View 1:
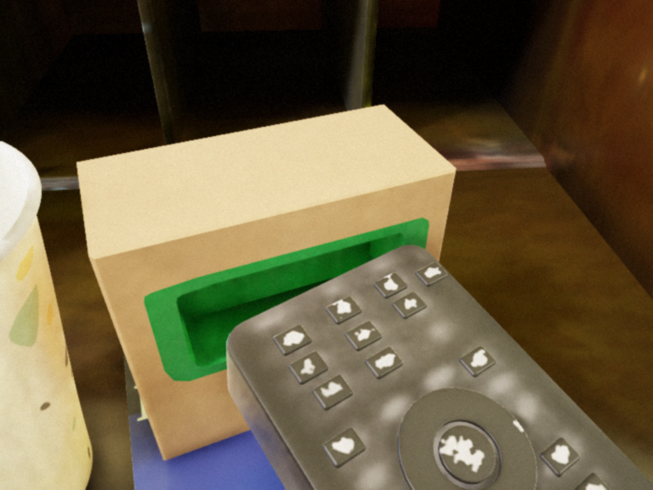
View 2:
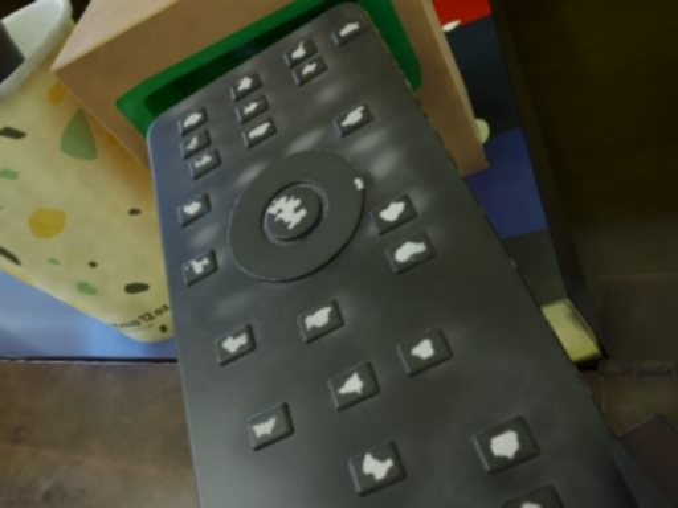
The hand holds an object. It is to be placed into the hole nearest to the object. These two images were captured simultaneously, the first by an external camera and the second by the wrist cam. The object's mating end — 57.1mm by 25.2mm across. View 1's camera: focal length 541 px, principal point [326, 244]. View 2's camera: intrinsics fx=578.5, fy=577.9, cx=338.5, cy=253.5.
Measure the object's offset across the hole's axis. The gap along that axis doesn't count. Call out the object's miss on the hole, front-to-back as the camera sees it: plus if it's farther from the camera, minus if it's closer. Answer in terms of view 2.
-4.6 mm
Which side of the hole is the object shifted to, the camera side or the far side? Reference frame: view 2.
The camera side, 4.6 mm.
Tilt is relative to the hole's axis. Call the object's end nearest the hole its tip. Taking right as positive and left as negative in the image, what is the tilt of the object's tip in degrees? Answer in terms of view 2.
-16°
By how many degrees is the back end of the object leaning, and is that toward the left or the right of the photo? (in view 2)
16°, toward the right.
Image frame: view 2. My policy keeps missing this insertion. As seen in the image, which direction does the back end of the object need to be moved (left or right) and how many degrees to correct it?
Left, 16 degrees
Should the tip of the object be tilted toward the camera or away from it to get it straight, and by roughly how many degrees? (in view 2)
Away from the camera, 2°
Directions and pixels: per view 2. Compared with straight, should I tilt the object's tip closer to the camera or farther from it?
Farther from the camera.
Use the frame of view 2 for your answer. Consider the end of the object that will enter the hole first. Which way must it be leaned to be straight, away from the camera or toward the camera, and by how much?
Away from the camera, 2°
